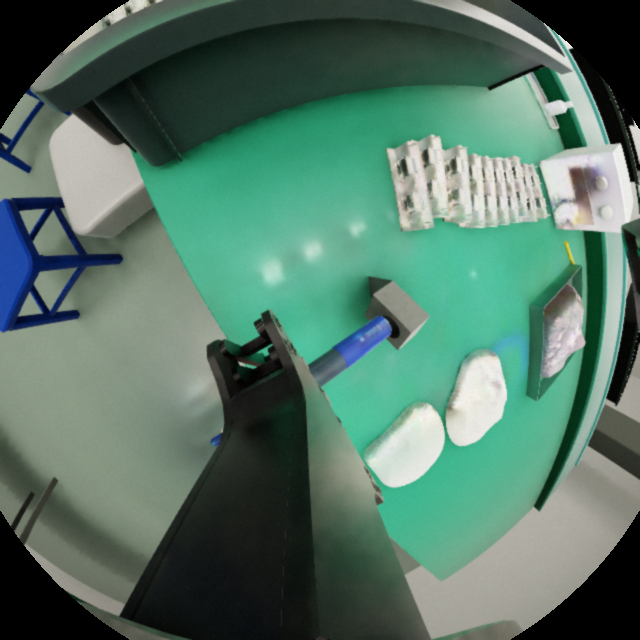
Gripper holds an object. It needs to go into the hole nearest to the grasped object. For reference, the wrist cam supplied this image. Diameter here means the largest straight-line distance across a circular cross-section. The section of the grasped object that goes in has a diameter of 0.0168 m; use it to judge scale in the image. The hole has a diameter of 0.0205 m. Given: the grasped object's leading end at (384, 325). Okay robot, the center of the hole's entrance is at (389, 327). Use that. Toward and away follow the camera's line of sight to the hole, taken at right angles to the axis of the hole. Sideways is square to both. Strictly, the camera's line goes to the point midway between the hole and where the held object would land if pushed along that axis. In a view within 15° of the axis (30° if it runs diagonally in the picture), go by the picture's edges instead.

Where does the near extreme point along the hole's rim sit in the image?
(395, 322)

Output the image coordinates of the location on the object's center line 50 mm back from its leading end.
(329, 365)

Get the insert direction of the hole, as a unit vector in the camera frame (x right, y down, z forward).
[0.78, -0.51, 0.36]

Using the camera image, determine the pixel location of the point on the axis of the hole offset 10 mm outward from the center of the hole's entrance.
(380, 334)

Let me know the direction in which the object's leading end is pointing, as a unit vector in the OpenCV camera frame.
[0.79, -0.51, 0.34]

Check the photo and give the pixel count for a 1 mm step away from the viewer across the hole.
0.7

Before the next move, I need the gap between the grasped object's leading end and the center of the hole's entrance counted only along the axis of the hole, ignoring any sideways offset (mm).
9.4 mm

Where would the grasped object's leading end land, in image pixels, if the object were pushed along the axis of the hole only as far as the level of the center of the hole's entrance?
(392, 318)

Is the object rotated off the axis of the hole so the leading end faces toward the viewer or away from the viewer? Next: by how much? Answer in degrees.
Toward, 1.1 degrees

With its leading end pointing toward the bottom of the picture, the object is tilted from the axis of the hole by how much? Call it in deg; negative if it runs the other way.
0.8

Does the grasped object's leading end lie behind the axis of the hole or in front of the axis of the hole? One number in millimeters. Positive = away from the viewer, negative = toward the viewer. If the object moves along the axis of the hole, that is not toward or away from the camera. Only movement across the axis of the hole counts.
-10.7

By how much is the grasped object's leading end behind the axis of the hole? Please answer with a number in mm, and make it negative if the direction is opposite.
-10.7

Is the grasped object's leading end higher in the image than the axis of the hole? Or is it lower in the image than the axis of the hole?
Higher
